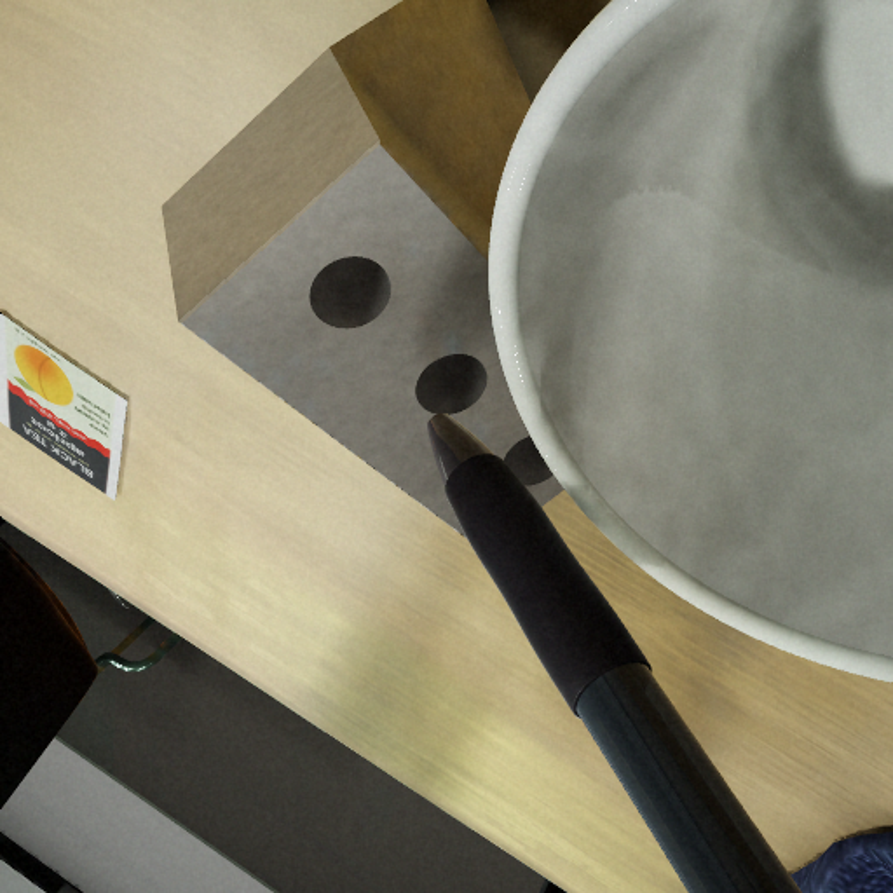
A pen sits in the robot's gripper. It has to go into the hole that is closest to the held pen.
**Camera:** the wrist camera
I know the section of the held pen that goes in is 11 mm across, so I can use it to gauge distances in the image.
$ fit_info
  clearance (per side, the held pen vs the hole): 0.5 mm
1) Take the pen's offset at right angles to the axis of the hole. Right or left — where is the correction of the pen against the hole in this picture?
Right
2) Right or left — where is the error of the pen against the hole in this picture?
Left
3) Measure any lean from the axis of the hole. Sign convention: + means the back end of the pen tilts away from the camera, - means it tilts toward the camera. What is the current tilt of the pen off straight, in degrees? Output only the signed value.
+3
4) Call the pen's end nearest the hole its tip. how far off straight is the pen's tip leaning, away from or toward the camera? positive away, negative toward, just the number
-3°
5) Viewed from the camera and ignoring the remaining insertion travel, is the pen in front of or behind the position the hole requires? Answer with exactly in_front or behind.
in_front
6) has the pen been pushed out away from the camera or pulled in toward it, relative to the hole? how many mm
pulled in toward the camera, 2.1 mm
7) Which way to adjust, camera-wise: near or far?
Far.
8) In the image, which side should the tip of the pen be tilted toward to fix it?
Right
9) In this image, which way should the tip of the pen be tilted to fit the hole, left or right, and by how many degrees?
Right, 7 degrees
